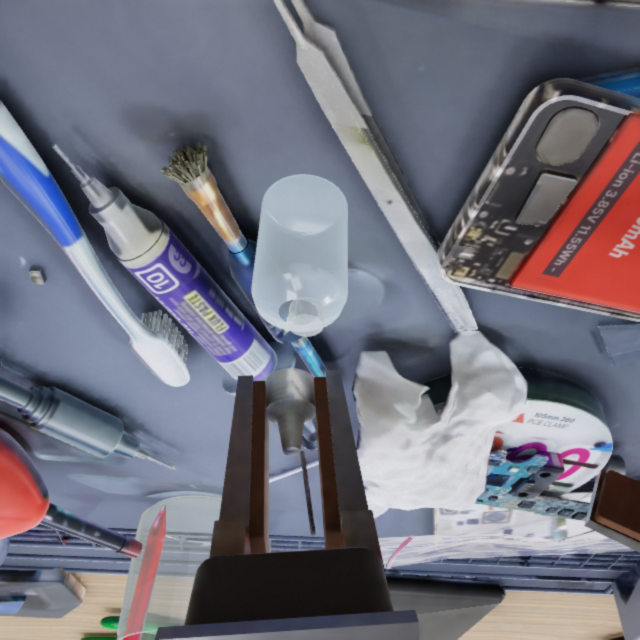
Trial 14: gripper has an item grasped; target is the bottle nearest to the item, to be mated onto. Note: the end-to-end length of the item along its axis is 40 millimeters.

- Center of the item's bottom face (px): (290, 383)
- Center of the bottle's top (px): (305, 325)
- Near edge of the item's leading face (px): (290, 368)
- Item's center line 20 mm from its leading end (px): (291, 452)
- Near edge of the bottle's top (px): (306, 314)
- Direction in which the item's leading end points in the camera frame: [-0.04, -0.76, 0.64]
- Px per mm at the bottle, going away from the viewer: 2.3
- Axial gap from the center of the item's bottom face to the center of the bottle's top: 18 mm
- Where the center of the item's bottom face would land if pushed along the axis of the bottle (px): (293, 329)
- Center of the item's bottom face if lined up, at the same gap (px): (303, 379)
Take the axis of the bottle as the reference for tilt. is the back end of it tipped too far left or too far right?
right
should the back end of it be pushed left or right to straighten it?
left
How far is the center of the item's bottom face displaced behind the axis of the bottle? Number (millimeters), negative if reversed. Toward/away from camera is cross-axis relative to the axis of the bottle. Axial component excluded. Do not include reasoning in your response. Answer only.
+2
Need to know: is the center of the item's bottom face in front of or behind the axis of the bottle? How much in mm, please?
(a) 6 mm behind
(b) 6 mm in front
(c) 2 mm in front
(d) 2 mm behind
d
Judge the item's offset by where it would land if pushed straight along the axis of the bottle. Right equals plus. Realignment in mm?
3 mm
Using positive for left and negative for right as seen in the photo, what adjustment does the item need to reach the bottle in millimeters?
-3 mm
